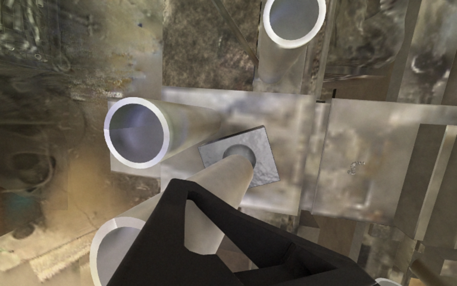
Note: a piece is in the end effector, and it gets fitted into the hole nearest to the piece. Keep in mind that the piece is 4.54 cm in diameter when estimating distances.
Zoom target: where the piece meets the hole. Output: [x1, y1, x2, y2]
[150, 90, 310, 250]
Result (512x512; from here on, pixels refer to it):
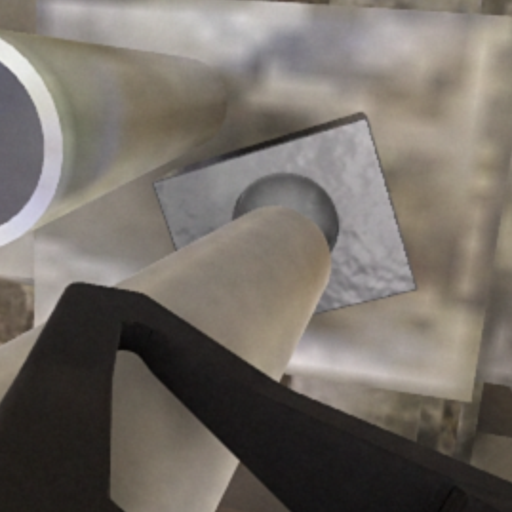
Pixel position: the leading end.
x=275, y=260
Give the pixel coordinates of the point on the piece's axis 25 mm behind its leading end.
x=260, y=276
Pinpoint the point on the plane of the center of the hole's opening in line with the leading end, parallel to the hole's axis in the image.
x=279, y=250
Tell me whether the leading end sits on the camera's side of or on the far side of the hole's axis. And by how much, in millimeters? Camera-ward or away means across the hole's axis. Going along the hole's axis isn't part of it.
11.6 mm to the far side
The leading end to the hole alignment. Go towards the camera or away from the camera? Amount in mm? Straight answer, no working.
11.6 mm towards
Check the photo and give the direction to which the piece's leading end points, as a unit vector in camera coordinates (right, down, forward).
[0.27, -0.07, 0.96]
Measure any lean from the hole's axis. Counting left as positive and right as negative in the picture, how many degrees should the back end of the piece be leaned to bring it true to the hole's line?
-8°
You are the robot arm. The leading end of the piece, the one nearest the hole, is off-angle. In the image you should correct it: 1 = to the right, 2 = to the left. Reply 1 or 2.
2
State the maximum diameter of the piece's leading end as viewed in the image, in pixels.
112
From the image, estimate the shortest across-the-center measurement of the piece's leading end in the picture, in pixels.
104
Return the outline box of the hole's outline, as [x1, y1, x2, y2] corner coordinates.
[231, 172, 338, 276]
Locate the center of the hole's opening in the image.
x=284, y=225
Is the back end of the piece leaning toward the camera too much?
Yes
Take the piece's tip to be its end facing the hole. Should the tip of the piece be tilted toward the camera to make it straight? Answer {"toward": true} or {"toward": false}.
{"toward": true}
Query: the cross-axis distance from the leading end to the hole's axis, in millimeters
11.6
